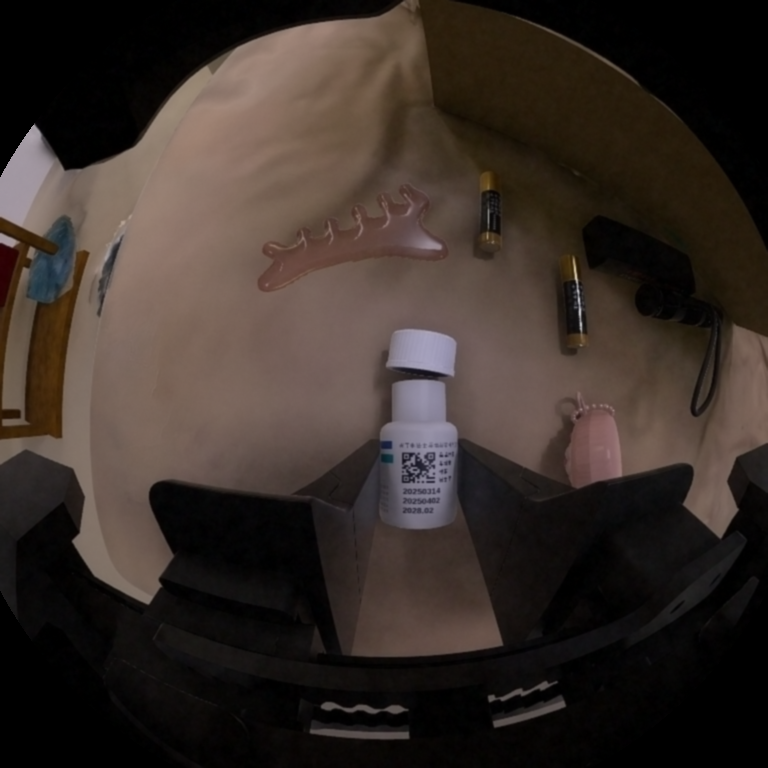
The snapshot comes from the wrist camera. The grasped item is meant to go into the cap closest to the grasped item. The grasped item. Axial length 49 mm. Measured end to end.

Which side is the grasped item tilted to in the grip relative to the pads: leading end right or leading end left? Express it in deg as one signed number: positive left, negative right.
-0.2
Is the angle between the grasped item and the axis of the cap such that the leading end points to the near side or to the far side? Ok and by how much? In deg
far side, 8.1°
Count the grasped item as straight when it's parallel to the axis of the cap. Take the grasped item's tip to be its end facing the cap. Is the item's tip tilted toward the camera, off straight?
No.
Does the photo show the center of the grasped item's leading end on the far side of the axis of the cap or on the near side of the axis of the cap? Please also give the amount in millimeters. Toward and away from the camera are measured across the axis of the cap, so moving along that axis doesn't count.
Hard to tell from this view: somewhere between 11.0 mm to the near side and 6.0 mm to the far side. I'd look again from closer, or from another side.
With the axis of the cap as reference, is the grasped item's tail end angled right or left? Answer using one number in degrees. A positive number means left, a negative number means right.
-8.7
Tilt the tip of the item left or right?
Right
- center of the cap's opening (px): (419, 372)
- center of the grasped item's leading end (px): (418, 385)
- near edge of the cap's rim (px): (420, 369)
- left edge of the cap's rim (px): (390, 368)
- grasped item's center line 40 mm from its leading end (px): (418, 497)
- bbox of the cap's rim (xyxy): [390, 367, 448, 377]
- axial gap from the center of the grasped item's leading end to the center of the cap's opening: 4.6 mm
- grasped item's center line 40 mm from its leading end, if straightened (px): (401, 492)
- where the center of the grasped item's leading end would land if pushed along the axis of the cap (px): (420, 372)
